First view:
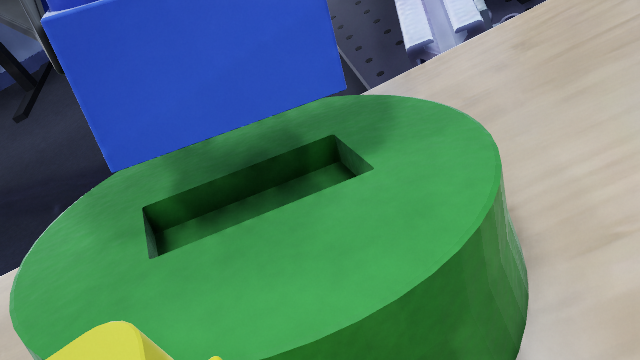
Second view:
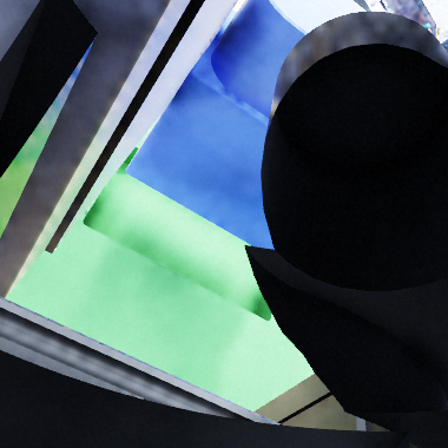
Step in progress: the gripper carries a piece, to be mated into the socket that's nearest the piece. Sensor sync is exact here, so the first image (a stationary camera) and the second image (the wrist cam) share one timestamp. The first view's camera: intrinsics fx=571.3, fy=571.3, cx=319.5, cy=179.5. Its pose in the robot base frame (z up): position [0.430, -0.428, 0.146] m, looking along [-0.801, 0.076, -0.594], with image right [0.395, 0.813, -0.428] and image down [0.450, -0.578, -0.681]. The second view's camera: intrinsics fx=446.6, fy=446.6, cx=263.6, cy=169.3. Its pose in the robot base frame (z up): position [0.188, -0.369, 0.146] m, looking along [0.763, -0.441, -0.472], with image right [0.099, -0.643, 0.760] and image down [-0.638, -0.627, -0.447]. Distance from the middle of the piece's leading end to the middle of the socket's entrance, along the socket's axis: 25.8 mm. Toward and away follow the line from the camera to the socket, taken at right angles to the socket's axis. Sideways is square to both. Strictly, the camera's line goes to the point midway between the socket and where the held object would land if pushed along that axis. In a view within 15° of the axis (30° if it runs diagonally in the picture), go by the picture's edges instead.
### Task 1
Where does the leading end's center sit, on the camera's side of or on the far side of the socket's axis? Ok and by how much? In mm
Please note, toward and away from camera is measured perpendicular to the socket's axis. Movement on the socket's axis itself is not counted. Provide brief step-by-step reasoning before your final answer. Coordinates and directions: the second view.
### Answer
The second view: leading end at (242, 191), socket at (199, 231)
The first view: leading end at (223, 112), socket at (252, 189)
Let g be the gap along the axis, d the offset away from the second view's camera, and s the offset downward in the second view
s ≈ 0.0 mm
In the second view it looks 17.0 mm out along the axis: 0.6 g + 0.8 d = 17.0
In the first view it looks 22.6 mm out along the axis: 0.9 g - 0.41 d + 0.12 s = 22.6
Solving: g = 25.9 mm, d = 1.8 mm
=> Far side, 1.8 mm
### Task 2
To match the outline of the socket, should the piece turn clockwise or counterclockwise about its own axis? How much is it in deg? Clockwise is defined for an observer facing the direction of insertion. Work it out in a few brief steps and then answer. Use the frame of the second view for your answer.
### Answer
Across its leading end, its midline runs from (147, 134) to (325, 242)
Matched to the socket, that would run from (147, 134) to (325, 242)
So it's rolled about 0°
=> 0 deg
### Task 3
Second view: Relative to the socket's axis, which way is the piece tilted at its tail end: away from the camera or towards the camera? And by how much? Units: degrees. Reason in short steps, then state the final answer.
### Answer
If it were straight, the piece would be seen about 44° from end-on
It's seen about 45° from end-on
Its tail end leans 45 - 44 = 1° away from the camera, so its leading end points towards the camera
=> Away, 1 deg
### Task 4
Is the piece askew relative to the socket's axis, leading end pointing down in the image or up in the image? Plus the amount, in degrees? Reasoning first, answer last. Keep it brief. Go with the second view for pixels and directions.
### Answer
Leading end at (242, 191)
10 mm back along its center line: (260, 174)
If it were straight, that would be at (260, 174)
The difference has a component of 0.5 px up in the image
At about 3.56 px/mm, that's 0.5 / 3.56 = 0.1 mm
Its tail end leans asin(0.1 / 10) = 1° that way, so its leading end points down in the image
=> Down, 1 deg
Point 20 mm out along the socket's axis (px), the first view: (231, 129)
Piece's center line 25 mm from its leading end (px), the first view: (192, 24)
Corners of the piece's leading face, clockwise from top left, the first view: (110, 134), (310, 64), (348, 89), (111, 174)
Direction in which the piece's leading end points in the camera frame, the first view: [0.24, 0.85, 0.46]
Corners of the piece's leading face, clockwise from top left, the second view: (167, 101), (330, 206), (320, 285), (123, 172)
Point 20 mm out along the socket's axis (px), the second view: (229, 203)
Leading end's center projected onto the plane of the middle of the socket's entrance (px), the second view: (202, 228)
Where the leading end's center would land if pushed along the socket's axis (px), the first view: (251, 192)
